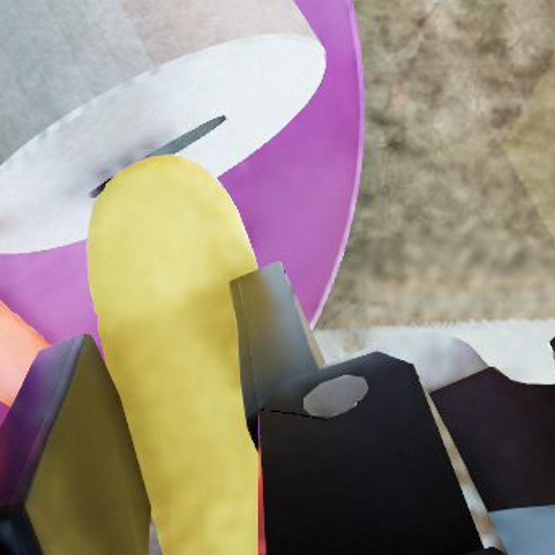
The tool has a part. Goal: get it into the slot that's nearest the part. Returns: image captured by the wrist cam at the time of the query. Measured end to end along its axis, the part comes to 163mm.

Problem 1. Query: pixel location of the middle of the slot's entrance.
(156, 157)
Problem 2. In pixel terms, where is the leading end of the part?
(141, 160)
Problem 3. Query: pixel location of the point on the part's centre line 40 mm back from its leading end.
(227, 465)
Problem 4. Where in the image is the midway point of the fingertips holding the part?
(195, 376)
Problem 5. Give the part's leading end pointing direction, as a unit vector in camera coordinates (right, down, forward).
[-0.29, -0.89, 0.36]
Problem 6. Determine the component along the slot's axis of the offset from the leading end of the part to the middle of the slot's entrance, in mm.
1.3 mm
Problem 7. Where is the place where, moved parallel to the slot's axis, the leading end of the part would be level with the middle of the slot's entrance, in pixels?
(137, 152)
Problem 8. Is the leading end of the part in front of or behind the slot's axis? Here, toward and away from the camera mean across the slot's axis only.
In front
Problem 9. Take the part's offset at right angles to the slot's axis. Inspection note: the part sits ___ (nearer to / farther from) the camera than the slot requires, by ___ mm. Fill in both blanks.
Nearer to, 6.1 mm
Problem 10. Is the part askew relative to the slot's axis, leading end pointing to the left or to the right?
Right
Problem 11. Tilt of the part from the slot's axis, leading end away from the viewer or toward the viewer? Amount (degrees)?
Away, 1.4°
